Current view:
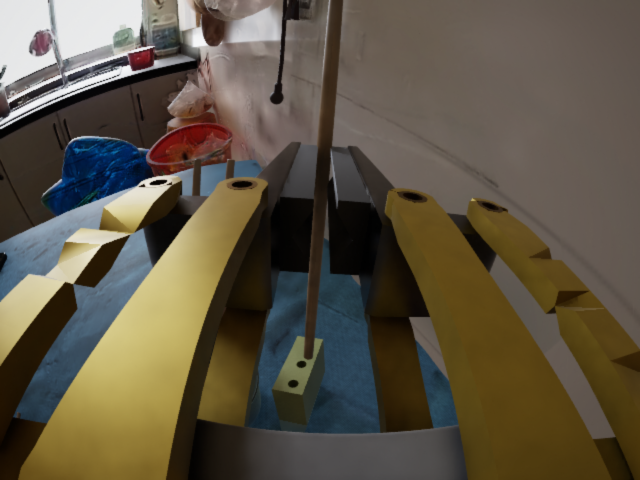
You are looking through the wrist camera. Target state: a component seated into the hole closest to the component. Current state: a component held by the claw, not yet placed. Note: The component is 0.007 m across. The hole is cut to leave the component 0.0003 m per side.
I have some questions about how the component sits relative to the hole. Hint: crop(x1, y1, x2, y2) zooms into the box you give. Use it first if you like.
crop(250, 290, 350, 390)
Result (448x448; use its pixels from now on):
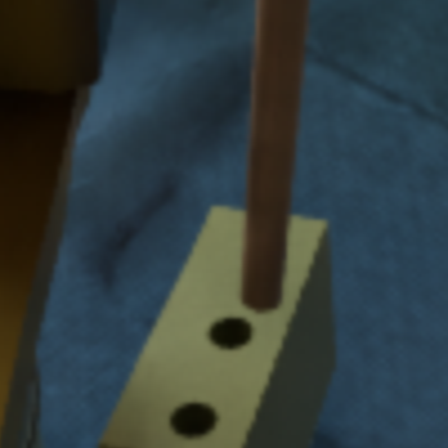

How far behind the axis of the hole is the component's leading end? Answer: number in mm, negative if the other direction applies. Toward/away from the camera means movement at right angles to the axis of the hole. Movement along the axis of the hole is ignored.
-1.2

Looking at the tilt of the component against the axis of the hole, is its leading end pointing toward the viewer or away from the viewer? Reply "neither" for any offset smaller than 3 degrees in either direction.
Away

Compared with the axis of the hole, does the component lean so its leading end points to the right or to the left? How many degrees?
Left, 5 degrees

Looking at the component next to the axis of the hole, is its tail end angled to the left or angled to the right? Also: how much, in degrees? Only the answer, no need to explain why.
Right, 5 degrees
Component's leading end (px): x=261, y=297
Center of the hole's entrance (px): x=230, y=332
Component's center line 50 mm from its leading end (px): x=276, y=86
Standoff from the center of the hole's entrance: 8.7 mm
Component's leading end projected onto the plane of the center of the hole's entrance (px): x=264, y=334
